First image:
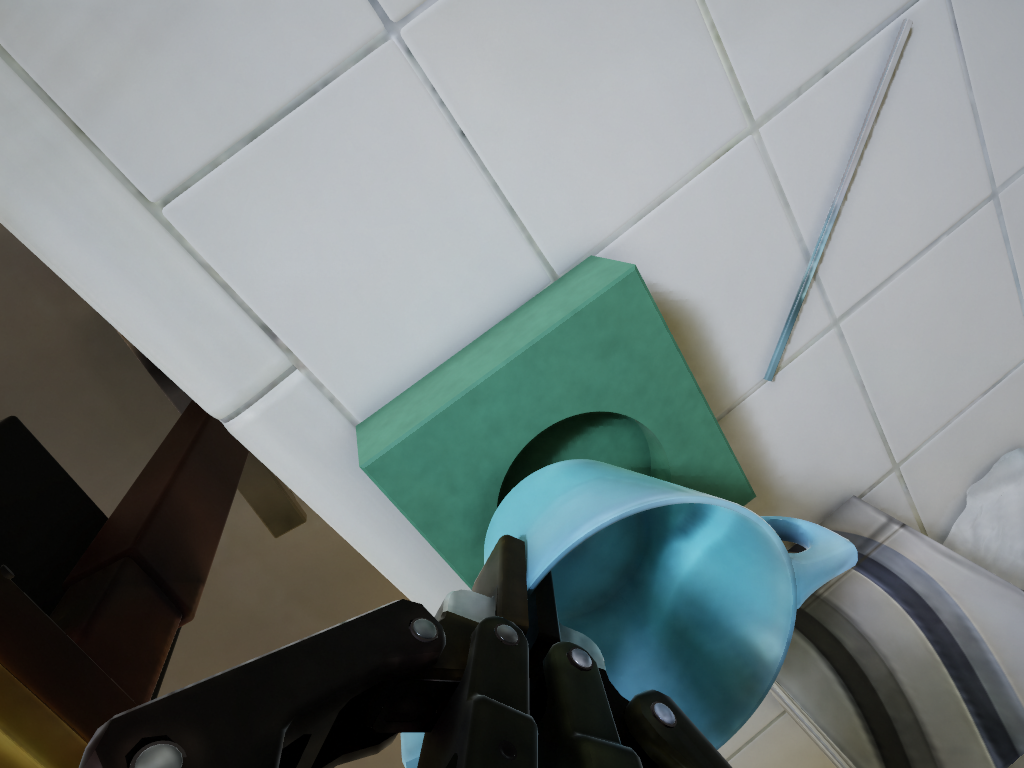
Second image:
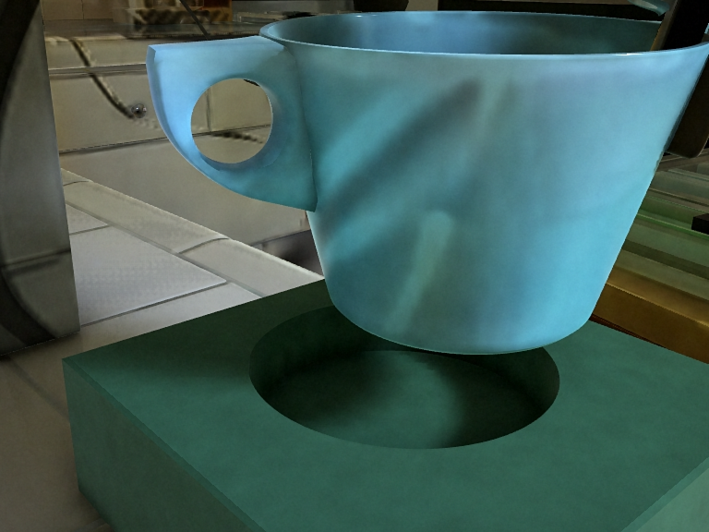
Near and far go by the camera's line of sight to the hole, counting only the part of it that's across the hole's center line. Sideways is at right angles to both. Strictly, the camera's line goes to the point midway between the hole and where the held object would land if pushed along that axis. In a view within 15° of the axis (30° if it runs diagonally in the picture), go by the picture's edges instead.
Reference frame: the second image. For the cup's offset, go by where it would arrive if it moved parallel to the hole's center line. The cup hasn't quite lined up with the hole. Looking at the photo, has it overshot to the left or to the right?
It has overshot to the right.
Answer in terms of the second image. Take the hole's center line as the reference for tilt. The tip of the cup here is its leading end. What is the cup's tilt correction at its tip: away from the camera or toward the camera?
The tip needs 2° toward the camera.
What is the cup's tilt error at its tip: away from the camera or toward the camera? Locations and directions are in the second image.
The tip is off by 2° away from the camera.
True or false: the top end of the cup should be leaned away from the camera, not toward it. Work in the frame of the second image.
True
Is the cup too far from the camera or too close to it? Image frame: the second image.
Too far from the camera, by 9.8 mm.
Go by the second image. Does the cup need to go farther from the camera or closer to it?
Closer to the camera, by 9.8 mm.
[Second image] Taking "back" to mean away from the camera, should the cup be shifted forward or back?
forward
